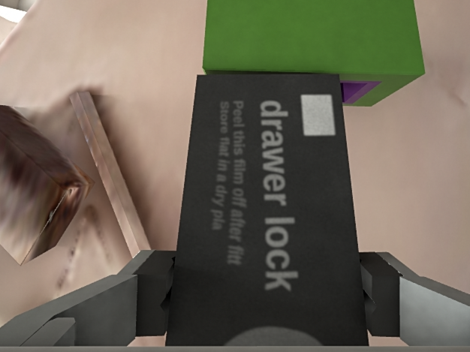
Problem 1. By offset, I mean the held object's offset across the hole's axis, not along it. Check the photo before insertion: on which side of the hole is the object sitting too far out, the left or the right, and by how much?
The left, 13.5 mm
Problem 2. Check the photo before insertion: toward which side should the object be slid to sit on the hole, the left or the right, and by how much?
The right, 13.5 mm
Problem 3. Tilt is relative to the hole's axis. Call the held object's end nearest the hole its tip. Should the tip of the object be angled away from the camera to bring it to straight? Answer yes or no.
yes
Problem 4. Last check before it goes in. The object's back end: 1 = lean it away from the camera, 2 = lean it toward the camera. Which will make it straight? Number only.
2
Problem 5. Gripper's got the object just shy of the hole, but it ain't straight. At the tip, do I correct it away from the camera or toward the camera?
Away
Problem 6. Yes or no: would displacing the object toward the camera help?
No
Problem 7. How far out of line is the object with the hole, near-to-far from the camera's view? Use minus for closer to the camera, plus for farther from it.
-20.9 mm
